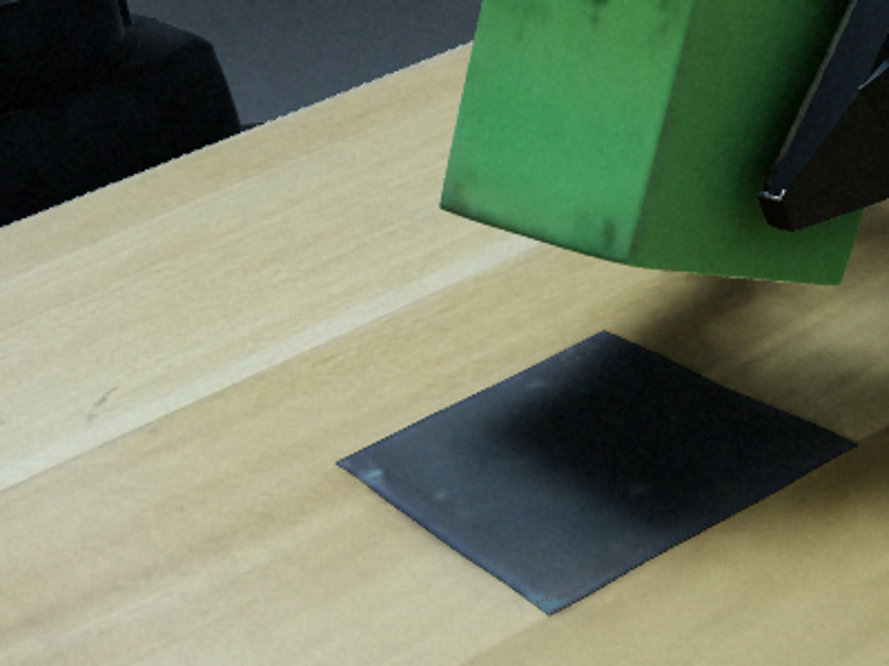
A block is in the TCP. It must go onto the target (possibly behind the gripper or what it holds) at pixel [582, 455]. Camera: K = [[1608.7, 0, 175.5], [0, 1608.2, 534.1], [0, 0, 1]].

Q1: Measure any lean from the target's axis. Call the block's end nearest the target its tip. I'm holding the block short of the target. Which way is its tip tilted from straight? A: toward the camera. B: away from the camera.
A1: A
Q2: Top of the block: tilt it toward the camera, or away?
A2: Toward
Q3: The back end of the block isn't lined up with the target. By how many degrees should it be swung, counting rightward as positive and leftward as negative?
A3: -15.4°
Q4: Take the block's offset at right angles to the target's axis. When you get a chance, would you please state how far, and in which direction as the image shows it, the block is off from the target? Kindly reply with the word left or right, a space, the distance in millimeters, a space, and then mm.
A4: right 8 mm
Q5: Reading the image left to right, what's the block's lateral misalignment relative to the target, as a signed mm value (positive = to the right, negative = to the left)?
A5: +8 mm
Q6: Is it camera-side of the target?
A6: No.
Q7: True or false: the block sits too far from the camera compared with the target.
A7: True
